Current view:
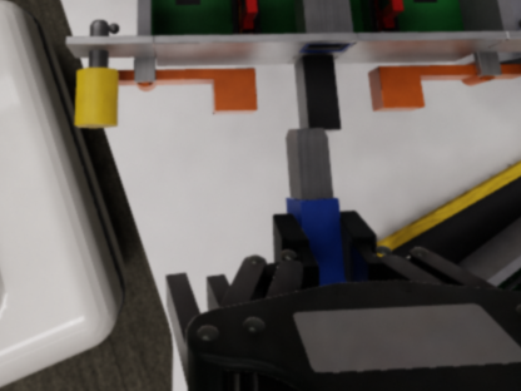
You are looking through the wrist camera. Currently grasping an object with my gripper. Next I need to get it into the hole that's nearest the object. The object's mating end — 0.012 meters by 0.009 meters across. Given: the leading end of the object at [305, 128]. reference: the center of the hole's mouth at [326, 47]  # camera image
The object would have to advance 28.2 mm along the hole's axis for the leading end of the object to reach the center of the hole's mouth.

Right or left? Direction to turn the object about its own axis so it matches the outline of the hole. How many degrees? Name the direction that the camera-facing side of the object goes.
Left, 11°

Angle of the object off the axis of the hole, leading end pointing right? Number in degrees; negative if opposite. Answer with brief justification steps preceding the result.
Leading end at [305, 128]
30 mm back along its center line: [313, 219]
If it were straight, that would be at [313, 220]
The difference has a component of 0.2 px right
At about 3.05 px/mm, that's 0.2 / 3.05 = 0.1 mm
Its rear end leans asin(0.1 / 30) = 0° that way
Answer: 0

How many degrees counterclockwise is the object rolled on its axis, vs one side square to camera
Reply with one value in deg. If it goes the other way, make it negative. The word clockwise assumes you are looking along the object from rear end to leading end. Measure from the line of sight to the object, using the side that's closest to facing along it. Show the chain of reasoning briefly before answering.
Across its leading end, its midline runs from [291, 128] to [320, 127]
Square to the camera, that would run from [289, 129] to [321, 127]
So it's rolled about 25° clockwise
Answer: -25

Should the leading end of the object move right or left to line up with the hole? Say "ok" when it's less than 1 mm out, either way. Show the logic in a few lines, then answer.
Leading end at [305, 128], hole at [326, 47]
Gap along the axis ≈ 28.2 mm
Pushed straight in, it lands at [299, 49]
Its miss has a component of 26.9 px left
Scale that way ≈ 2.8 px/mm
Offset = 26.9 / 2.8 = 9.6 mm
Answer: Right

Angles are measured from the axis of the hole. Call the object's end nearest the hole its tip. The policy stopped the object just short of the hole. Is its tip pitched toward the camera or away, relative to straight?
Its tip is pitched toward the camera.

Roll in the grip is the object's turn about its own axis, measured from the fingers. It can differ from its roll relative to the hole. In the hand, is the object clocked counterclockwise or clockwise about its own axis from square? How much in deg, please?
Clockwise, 13°
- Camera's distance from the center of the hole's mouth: 20.2 cm
